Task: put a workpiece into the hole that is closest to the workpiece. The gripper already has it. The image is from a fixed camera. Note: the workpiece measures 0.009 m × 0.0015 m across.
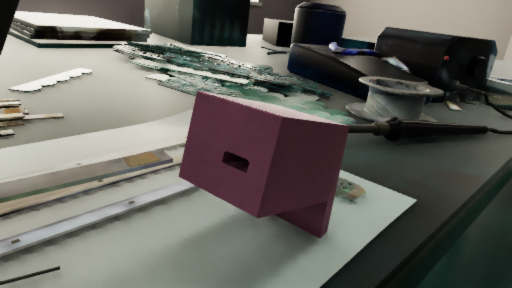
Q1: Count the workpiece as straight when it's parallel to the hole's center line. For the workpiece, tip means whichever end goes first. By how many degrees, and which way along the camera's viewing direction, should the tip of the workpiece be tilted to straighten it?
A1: 18° away from the camera
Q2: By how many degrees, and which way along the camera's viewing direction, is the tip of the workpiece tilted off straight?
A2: 18° toward the camera
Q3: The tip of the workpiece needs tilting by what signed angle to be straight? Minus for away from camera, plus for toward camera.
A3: -18°
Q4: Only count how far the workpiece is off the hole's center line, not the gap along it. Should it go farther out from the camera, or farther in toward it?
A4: Farther in toward the camera, 7.7 mm.
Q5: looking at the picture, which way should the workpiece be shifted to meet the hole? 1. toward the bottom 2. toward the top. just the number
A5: 1
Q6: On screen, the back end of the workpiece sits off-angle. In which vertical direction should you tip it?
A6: Up
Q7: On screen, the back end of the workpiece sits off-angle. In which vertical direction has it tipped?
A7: Down
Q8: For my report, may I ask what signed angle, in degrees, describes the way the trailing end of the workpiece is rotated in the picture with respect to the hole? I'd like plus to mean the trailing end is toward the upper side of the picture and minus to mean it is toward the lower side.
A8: -11°
